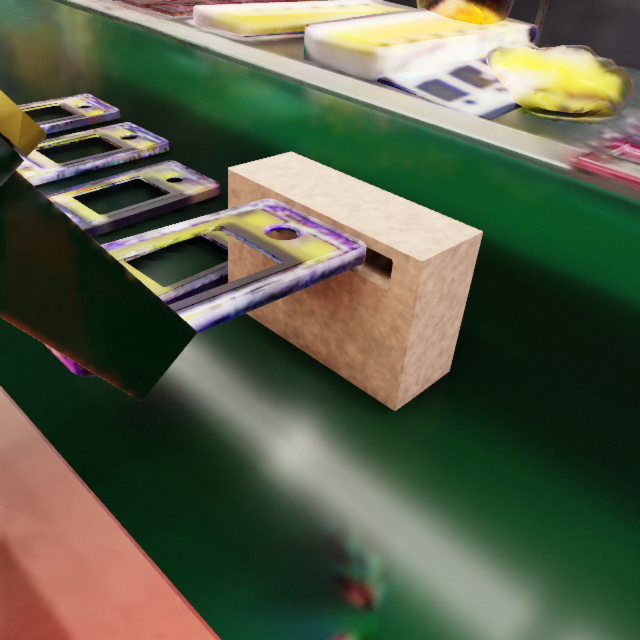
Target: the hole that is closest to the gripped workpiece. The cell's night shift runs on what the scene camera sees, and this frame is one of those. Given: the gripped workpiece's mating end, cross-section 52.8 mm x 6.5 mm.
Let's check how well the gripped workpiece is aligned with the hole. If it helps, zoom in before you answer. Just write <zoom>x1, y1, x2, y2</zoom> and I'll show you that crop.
<zoom>150, 30, 540, 420</zoom>
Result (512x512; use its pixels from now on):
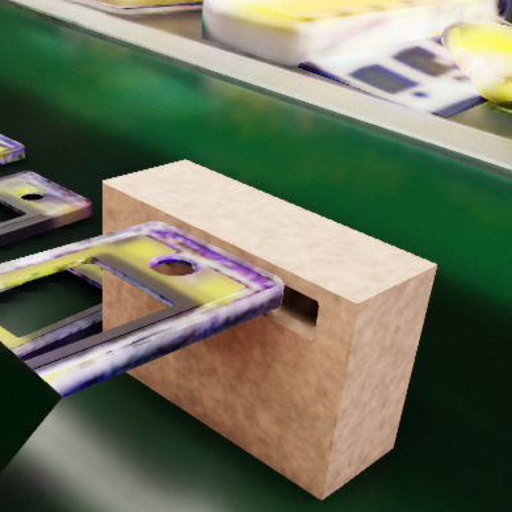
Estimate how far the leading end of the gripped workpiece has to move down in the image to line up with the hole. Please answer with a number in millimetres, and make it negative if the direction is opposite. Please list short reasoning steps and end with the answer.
Leading end at (220, 258), hole at (235, 281)
Gap along the axis ≈ 1.6 mm
Pushed straight in, it lands at (224, 257)
Its miss has a component of 26.0 px up in the image
Scale that way ≈ 3.62 px/mm
Offset = 26.0 / 3.62 = 7.2 mm
Final answer: 7.2
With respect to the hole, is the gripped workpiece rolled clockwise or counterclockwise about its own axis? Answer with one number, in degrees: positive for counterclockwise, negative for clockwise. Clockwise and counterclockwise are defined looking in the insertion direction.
1
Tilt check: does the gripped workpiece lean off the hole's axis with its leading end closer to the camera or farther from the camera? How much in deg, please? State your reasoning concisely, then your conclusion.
If it were straight, the gripped workpiece would be seen about 48° from end-on
It's seen about 49° from end-on
Its back end leans 49 - 48 = 1° farther from the camera, so its leading end points closer to the camera
Final answer: 1° closer
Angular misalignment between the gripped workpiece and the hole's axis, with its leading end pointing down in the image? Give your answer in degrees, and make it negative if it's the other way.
1
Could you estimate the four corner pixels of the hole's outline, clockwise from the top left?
(165, 226), (319, 302), (313, 341), (164, 263)
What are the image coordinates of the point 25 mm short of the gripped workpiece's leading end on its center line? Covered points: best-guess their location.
(150, 282)
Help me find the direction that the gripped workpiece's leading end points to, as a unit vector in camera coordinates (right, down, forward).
[0.72, -0.33, 0.61]
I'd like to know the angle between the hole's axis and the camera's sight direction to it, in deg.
48
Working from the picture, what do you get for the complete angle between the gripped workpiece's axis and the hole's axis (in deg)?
2
